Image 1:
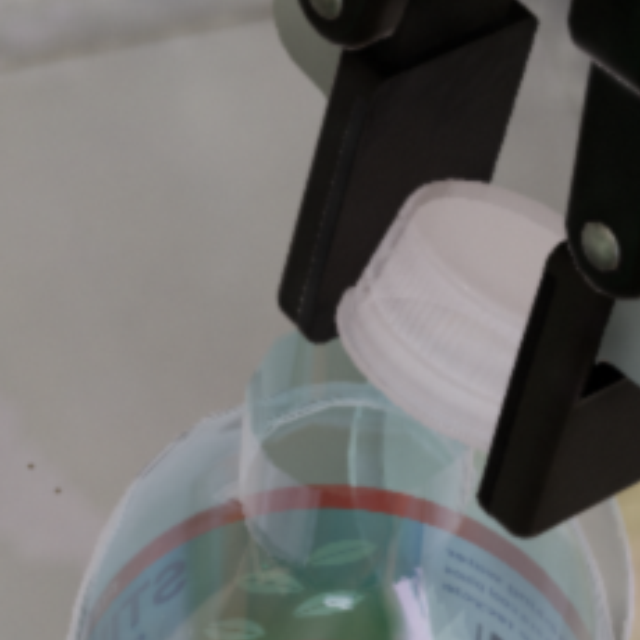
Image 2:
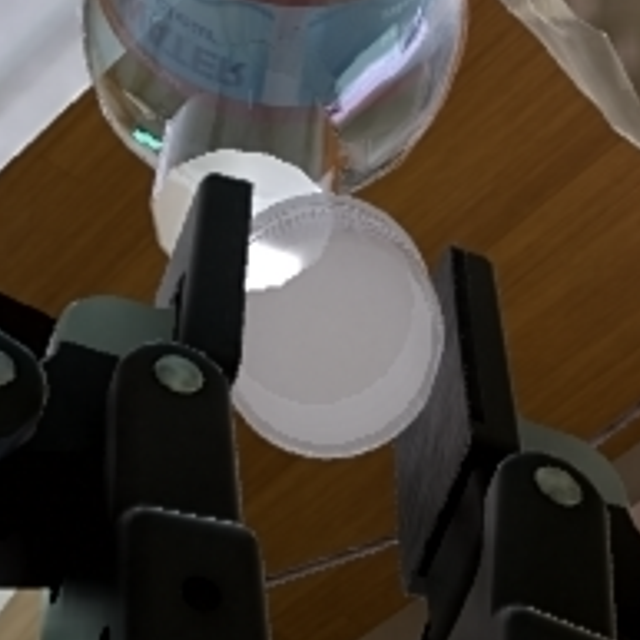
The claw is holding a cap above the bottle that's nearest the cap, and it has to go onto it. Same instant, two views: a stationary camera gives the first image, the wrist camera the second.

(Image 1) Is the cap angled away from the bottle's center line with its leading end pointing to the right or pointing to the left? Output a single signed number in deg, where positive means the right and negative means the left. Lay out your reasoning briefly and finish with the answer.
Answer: Leading end at [461, 370]
10 mm back along its center line: [506, 294]
If it were straight, that would be at [466, 310]
The difference has a component of 38.3 px to the right
At about 10.01 px/mm, that's 38.3 / 10.01 = 3.8 mm
Its back end leans asin(3.8 / 10) = 22° that way, so its leading end points to the left
=> -22
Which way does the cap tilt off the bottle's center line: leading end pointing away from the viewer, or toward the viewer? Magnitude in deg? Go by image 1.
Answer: 23 deg toward
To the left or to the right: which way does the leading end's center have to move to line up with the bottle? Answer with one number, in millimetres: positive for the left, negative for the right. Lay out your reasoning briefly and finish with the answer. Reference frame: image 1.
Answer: Leading end at [461, 370], bottle at [360, 403]
Gap along the axis ≈ 14.1 mm
Pushed straight on, it lands at [453, 452]
Its miss has a component of 96.0 px to the right
Scale that way ≈ 9.55 px/mm
Offset = 96.0 / 9.55 = 10.1 mm
=> 10.1
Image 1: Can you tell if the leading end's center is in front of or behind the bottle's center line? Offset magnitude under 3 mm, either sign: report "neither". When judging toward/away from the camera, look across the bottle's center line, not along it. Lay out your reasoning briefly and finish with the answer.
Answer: Image 1: leading end at [461, 370], bottle at [360, 403]
Image 2: leading end at [319, 307], bottle at [241, 221]
Let g be the gap along the axis, d the offset away from image 1's camera, and s the offset to the right in image 1
s ≈ 10.0 mm
In image 1 it looks 4.0 mm out along the axis: 0.6 g + 0.8 d - 0.01 s = 4.0
In image 2 it looks 8.7 mm out along the axis: 0.69 g - 0.59 d - 0.42 s = 8.7
Solving: g = 14.1 mm, d = -5.4 mm
=> in front
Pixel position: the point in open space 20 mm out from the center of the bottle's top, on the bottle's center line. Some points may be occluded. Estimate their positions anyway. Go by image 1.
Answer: [368, 285]
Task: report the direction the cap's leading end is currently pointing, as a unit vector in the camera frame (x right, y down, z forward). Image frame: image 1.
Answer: [-0.40, 0.75, 0.52]
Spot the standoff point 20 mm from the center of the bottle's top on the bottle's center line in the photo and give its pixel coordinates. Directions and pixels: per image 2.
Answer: [222, 338]
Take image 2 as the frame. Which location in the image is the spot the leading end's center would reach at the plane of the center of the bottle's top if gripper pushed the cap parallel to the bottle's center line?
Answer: [326, 227]
